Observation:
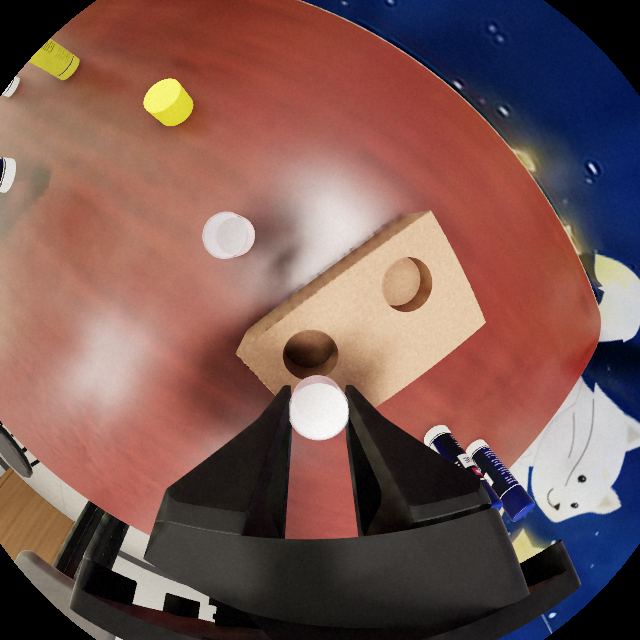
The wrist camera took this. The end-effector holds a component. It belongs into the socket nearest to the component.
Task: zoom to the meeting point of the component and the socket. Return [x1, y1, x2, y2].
[230, 300, 430, 500]
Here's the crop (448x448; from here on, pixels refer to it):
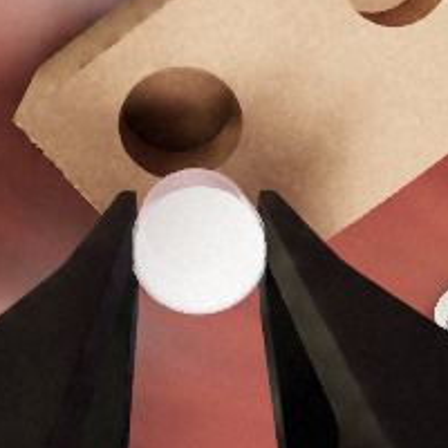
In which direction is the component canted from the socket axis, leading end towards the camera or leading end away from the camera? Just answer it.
Away
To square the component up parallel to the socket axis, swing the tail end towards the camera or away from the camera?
Away
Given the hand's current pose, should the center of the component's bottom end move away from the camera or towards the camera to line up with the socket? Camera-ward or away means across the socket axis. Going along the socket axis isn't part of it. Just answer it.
Towards
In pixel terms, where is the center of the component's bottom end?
(195, 224)
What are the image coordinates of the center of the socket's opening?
(180, 125)
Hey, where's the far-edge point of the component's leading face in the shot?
(204, 277)
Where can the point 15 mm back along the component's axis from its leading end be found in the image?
(197, 239)
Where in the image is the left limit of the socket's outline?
(119, 134)
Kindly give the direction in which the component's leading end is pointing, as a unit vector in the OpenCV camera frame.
[-0.04, 0.10, 0.99]
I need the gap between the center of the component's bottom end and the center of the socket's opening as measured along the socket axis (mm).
14
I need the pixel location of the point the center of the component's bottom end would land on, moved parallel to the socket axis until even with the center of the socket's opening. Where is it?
(191, 192)
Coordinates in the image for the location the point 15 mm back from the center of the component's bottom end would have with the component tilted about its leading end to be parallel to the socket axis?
(202, 265)
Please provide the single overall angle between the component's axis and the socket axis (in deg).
23
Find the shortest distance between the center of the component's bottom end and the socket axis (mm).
18
